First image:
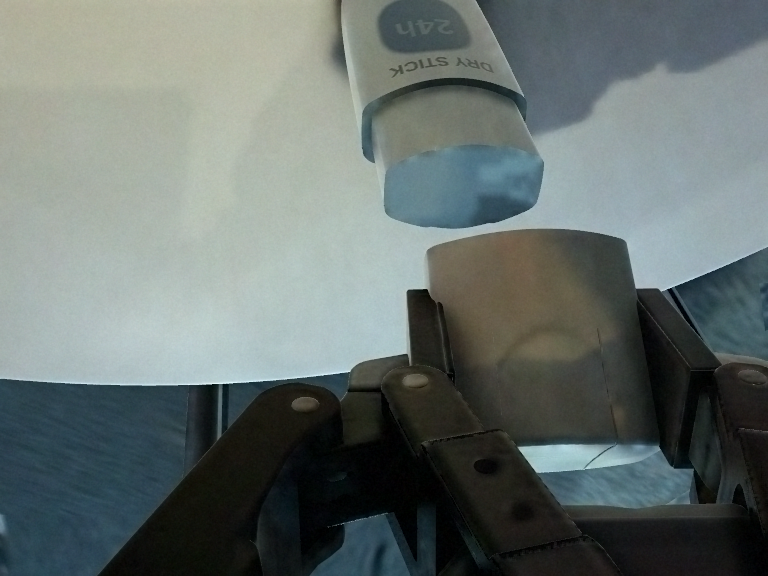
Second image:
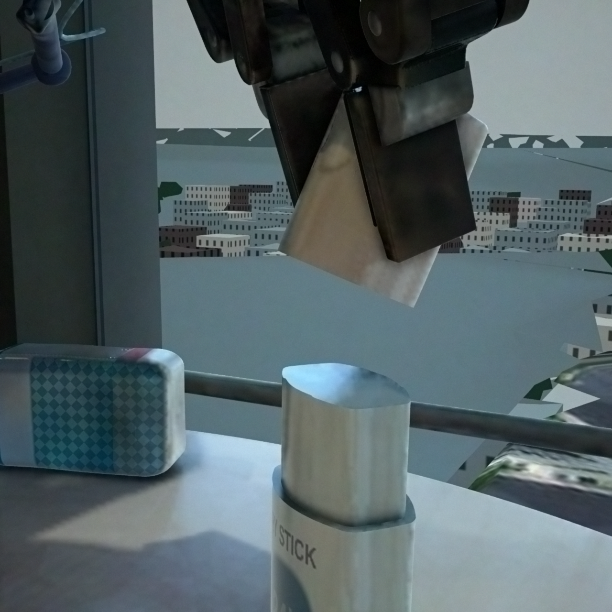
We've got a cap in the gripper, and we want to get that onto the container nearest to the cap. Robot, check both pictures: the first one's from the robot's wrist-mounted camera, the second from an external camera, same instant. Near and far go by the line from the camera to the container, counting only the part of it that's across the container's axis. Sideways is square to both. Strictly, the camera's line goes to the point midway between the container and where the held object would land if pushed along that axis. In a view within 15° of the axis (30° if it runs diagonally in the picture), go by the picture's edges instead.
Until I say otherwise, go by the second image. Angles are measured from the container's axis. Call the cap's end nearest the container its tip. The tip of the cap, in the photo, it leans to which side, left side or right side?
left
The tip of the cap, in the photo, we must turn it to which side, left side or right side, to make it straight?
right
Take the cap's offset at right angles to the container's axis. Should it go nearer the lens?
Yes
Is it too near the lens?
No
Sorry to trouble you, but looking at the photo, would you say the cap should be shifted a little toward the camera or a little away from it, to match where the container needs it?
toward
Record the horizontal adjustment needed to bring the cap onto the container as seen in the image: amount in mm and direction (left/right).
1 mm right
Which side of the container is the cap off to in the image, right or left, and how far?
Left, 1 mm
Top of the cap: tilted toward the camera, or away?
Away
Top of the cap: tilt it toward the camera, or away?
Toward
